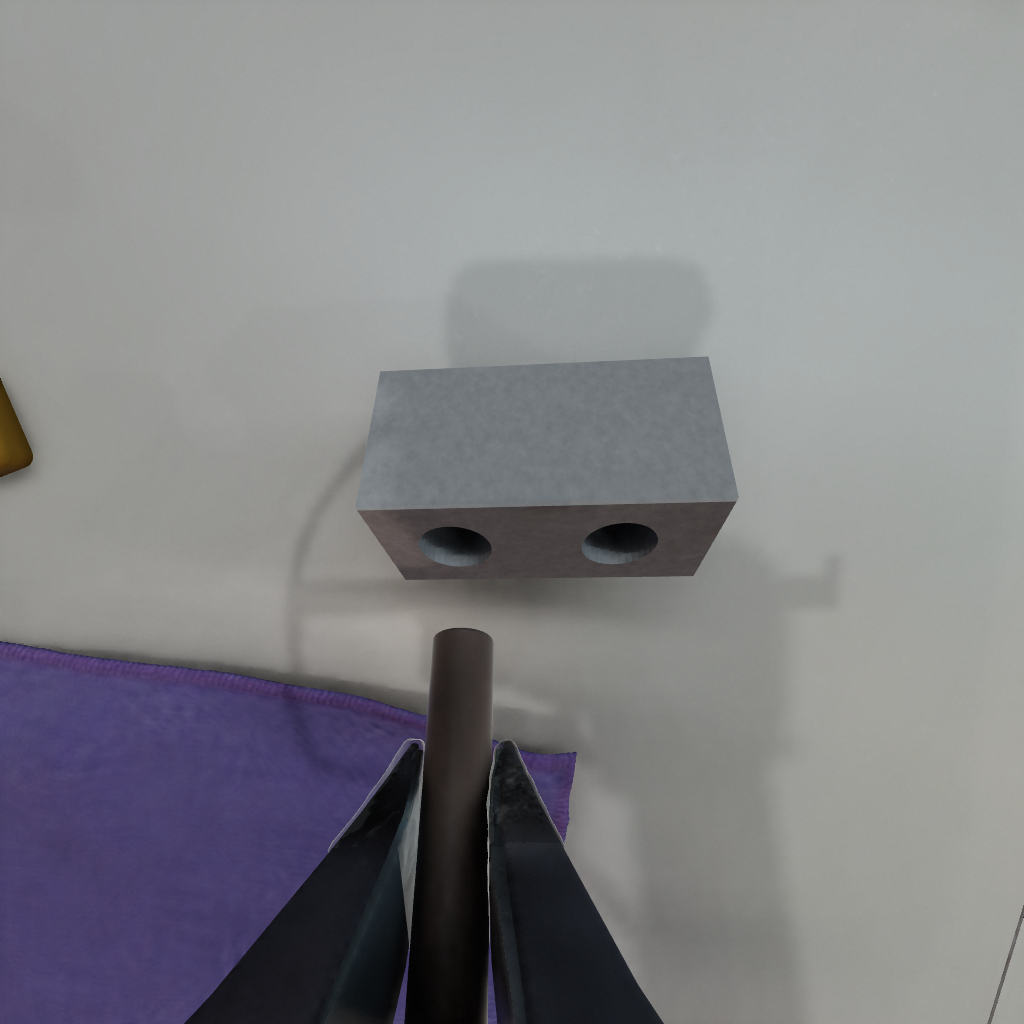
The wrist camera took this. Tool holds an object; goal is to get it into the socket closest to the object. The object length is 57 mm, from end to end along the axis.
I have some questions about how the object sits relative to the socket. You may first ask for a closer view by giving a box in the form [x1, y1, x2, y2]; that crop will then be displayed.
[220, 414, 830, 1024]
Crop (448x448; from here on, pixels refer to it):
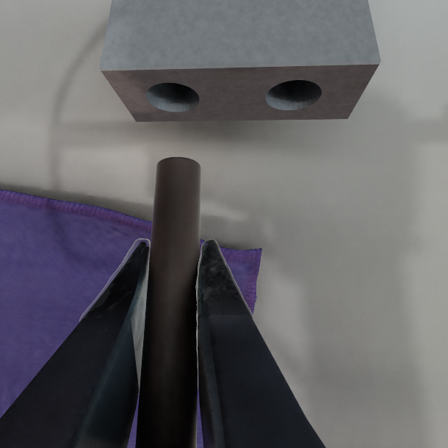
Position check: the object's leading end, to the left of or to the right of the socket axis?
right
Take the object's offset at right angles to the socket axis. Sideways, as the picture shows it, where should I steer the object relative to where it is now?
Further left
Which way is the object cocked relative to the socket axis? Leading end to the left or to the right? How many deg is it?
1 degree left
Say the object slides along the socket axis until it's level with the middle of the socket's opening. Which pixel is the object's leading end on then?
[182, 103]
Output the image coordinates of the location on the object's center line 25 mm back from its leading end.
[174, 268]
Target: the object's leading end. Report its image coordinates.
[178, 165]
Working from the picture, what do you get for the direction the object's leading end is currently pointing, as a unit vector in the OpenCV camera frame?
[0.00, -0.87, 0.49]
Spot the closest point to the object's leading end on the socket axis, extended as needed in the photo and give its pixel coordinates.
[168, 161]
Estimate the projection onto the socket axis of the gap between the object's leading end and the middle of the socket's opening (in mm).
18.2
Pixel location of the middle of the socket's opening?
[172, 98]
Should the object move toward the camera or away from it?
toward
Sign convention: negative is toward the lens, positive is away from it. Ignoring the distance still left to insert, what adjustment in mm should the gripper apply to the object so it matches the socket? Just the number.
-3.2
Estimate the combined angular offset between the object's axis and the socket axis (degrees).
1
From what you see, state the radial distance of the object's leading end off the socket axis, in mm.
4.3
